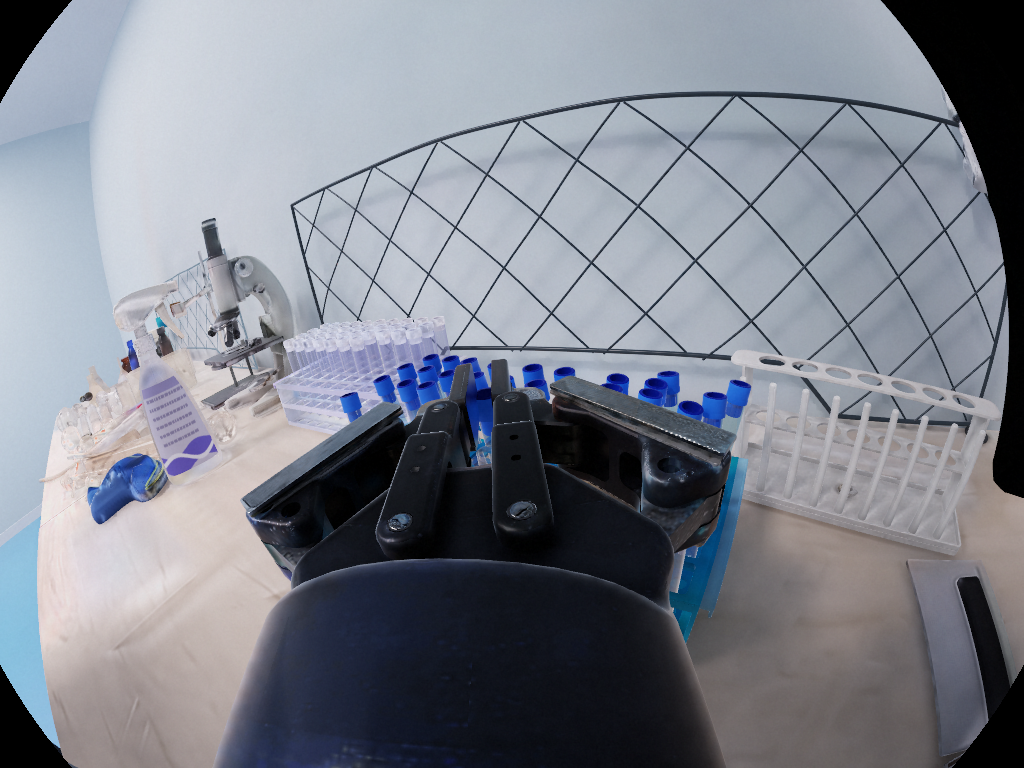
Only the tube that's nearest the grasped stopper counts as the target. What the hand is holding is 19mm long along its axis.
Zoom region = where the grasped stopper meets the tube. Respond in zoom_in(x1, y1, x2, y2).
zoom_in(460, 380, 560, 480)
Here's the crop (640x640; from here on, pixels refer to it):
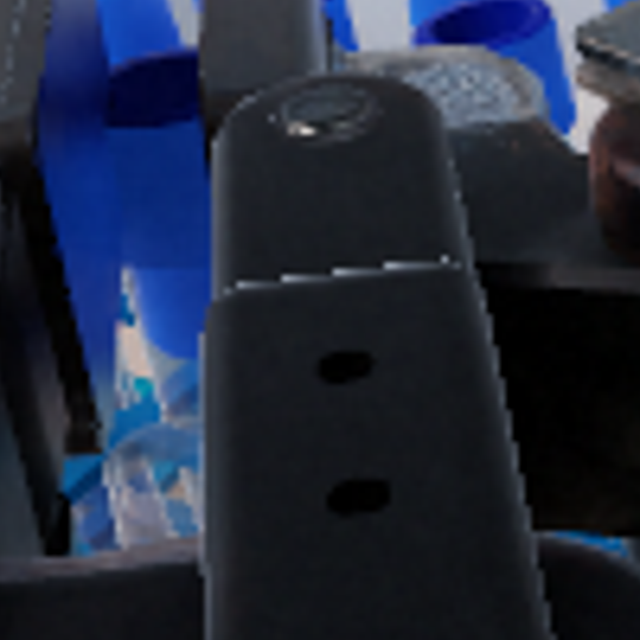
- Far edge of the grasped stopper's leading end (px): (209, 297)
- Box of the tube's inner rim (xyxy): [116, 421, 248, 495]

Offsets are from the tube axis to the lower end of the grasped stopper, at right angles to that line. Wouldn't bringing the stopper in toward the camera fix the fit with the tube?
No

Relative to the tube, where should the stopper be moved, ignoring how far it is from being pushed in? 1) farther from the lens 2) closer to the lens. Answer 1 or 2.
1
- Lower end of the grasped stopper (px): (215, 329)

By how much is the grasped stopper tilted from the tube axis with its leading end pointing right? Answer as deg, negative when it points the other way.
1
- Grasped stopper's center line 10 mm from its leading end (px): (190, 202)
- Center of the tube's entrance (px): (182, 457)
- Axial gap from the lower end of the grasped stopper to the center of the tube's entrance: 12.6 mm
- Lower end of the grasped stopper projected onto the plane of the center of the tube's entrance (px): (242, 477)
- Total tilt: 2 degrees
